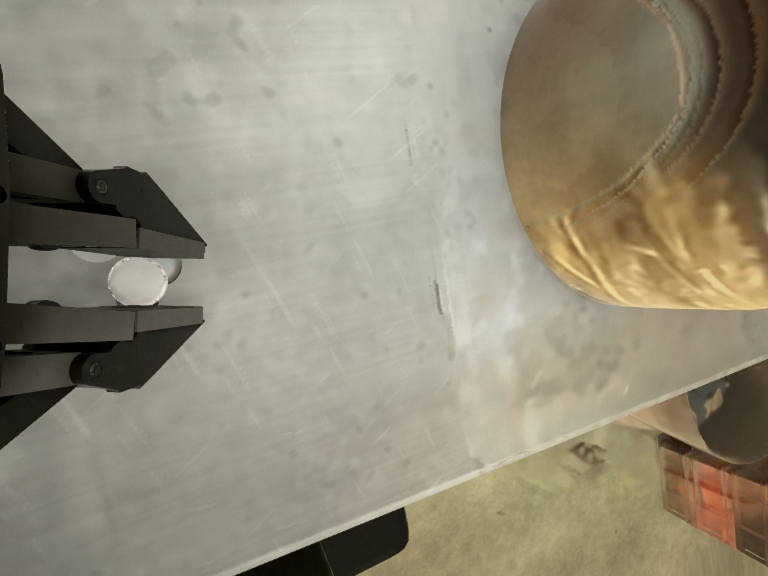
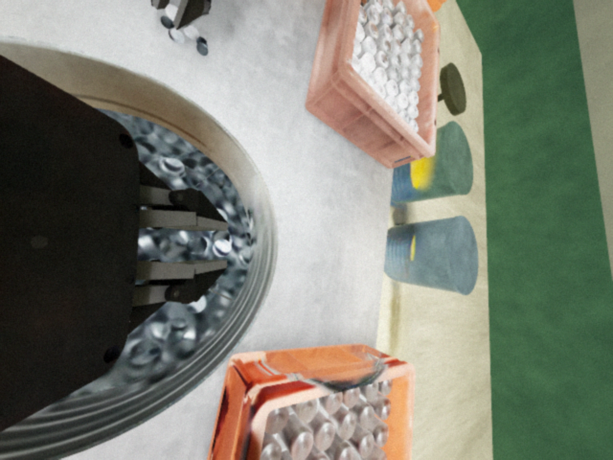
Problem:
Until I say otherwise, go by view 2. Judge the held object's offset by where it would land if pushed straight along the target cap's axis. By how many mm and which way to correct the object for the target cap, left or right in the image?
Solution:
4.2 mm right
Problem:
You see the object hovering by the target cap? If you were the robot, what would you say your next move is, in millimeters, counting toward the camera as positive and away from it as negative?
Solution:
+5.9 mm
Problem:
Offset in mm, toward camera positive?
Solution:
-5.9 mm
